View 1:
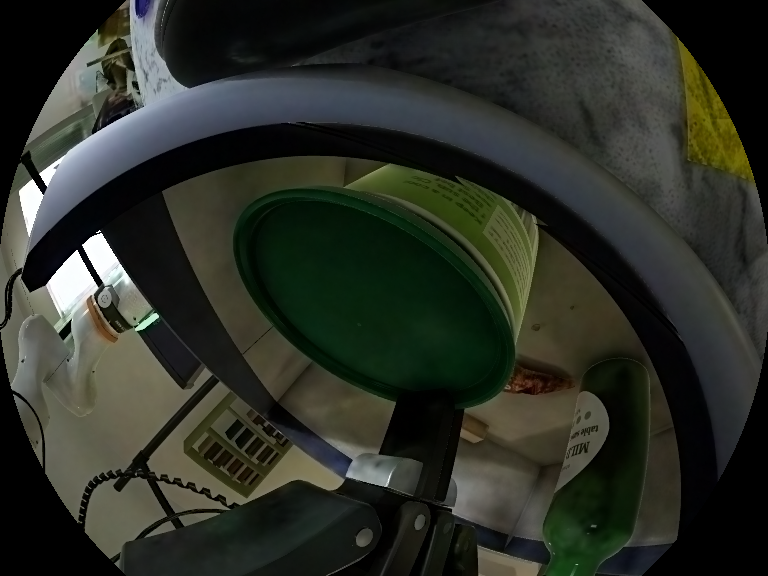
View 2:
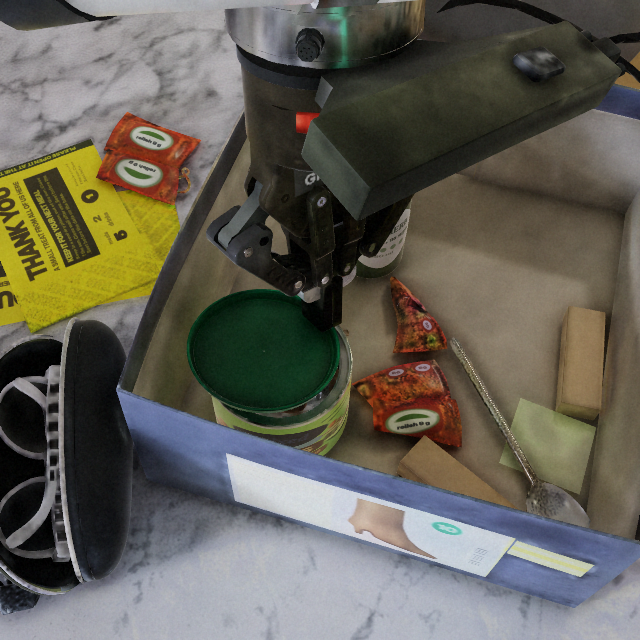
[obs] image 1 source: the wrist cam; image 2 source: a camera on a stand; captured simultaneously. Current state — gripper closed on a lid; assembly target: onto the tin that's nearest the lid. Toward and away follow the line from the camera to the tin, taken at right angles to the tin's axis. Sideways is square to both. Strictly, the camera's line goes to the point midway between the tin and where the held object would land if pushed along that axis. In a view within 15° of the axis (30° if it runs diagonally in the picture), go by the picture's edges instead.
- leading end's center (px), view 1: (361, 321)
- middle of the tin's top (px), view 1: (382, 319)
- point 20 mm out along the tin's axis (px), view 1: (346, 363)
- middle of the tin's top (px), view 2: (279, 360)
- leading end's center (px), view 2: (263, 352)
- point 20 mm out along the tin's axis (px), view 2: (278, 343)
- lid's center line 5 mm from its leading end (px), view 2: (264, 347)
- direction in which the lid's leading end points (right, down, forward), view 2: [-0.09, 0.63, 0.77]
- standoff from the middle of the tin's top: 10 mm
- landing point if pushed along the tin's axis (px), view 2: (264, 360)
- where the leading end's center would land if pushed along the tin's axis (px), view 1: (379, 300)
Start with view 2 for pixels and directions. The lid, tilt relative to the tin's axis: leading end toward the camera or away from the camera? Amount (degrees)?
toward, 7°
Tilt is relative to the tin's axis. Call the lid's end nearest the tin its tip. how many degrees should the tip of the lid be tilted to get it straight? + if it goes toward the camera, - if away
-7°
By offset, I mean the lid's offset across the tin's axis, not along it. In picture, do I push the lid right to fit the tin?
Yes
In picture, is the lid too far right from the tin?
No
